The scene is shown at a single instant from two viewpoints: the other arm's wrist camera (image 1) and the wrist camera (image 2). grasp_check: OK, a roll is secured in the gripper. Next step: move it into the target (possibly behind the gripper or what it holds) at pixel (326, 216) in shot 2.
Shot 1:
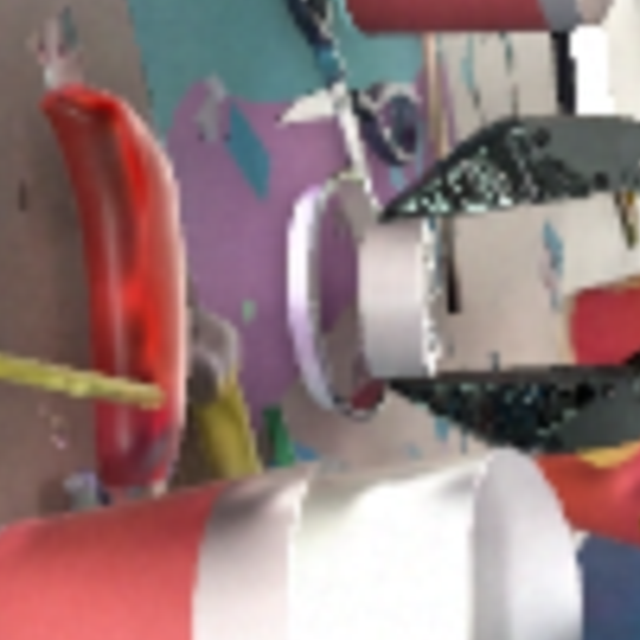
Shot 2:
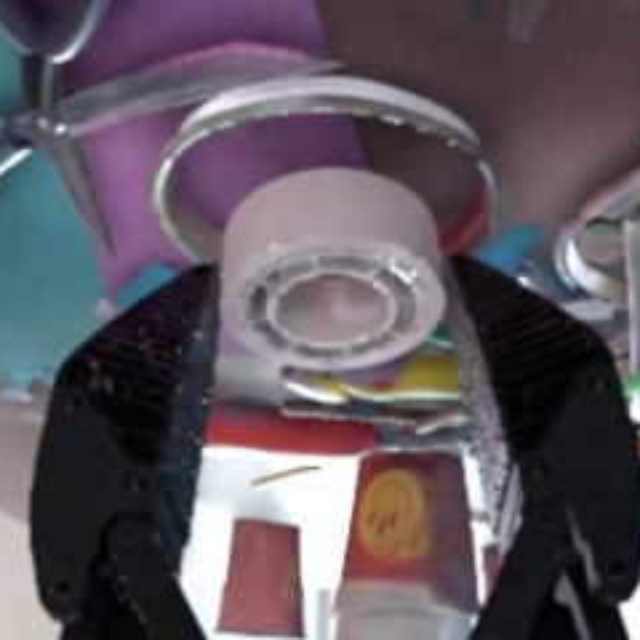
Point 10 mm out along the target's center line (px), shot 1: (385, 294)
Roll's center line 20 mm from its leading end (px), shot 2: (332, 309)
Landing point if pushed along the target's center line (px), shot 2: (331, 224)
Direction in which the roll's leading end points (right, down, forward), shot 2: [-0.02, -0.78, 0.63]
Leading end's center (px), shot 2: (330, 244)
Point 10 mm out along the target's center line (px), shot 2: (325, 251)
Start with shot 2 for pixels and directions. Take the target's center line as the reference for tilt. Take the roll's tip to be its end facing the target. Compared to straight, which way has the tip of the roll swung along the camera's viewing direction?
Away from the camera
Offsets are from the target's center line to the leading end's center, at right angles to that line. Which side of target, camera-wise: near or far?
Far.
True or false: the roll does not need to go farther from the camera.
True
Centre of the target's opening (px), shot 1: (357, 297)
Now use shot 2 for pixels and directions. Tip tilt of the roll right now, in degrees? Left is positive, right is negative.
+3°
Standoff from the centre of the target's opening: 5.6 mm
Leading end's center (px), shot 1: (369, 301)
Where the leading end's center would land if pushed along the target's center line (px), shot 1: (354, 302)
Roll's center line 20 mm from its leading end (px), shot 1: (428, 297)
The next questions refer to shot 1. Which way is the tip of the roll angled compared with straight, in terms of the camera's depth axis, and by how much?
Toward the camera, 11°
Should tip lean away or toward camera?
away
